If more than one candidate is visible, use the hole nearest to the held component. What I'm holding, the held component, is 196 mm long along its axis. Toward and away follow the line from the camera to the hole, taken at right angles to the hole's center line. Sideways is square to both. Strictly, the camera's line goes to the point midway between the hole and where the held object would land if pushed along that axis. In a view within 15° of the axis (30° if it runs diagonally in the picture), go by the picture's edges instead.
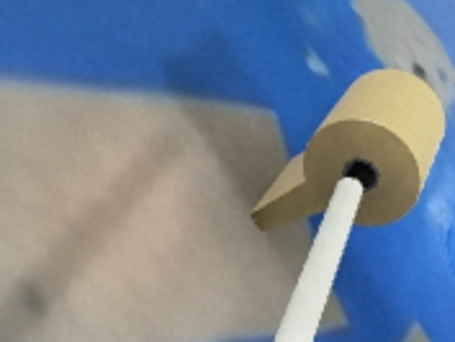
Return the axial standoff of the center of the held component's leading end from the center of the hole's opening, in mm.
10 mm
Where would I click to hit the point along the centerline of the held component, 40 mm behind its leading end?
[310, 295]
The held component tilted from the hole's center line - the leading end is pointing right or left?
Left
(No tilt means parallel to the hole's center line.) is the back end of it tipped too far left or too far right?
right
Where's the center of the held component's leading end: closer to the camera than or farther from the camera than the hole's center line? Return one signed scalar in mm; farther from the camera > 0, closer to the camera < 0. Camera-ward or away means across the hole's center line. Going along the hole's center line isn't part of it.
-2
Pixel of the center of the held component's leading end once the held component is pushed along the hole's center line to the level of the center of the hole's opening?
[361, 168]
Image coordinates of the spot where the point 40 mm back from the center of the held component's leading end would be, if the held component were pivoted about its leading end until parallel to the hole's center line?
[293, 284]
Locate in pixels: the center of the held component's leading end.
[350, 186]
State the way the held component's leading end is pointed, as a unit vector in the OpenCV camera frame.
[0.23, -0.59, 0.78]
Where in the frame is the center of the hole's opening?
[360, 175]
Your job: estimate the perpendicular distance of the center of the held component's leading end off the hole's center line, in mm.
2 mm
